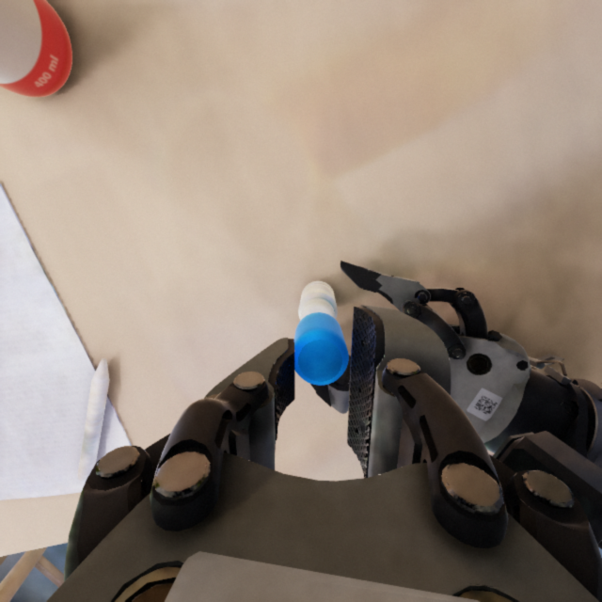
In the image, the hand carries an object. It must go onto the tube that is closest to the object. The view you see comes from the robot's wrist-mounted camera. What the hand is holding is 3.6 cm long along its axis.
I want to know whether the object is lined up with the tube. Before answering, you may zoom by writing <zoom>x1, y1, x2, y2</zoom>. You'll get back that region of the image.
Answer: <zoom>270, 270, 380, 380</zoom>
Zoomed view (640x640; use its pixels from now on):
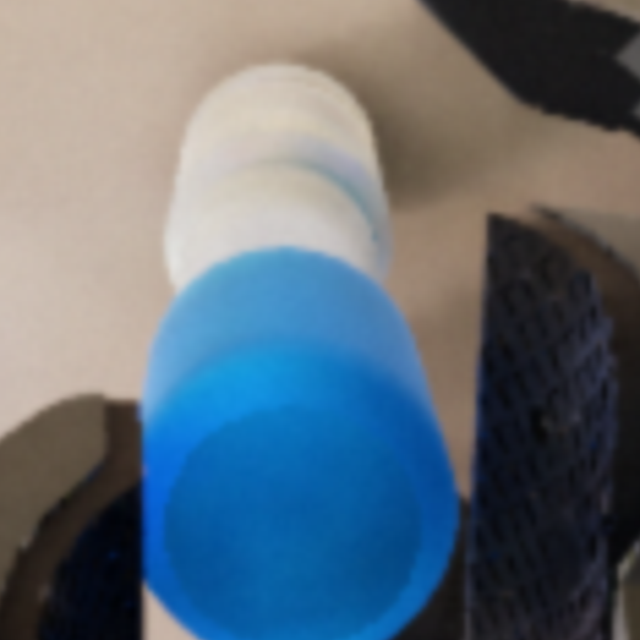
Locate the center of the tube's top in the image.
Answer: (279, 294)
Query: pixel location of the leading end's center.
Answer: (282, 377)
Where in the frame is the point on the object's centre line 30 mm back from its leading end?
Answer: (290, 498)
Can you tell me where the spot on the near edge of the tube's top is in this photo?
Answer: (278, 193)
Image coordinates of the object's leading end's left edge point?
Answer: (146, 377)
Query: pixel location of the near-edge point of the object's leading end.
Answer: (282, 245)
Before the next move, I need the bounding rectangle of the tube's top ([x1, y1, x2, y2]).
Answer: [175, 194, 383, 391]
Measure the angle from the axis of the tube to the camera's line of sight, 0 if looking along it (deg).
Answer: 19°
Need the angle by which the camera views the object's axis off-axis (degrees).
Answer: 17°
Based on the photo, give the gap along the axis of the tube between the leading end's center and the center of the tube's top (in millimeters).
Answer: 25 mm
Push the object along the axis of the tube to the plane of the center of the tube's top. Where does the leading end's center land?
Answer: (282, 289)
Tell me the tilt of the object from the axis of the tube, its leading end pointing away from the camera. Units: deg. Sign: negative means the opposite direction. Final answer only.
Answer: 4
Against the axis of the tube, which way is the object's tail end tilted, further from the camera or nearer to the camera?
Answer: nearer
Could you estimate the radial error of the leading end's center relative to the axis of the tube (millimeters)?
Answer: 1 mm
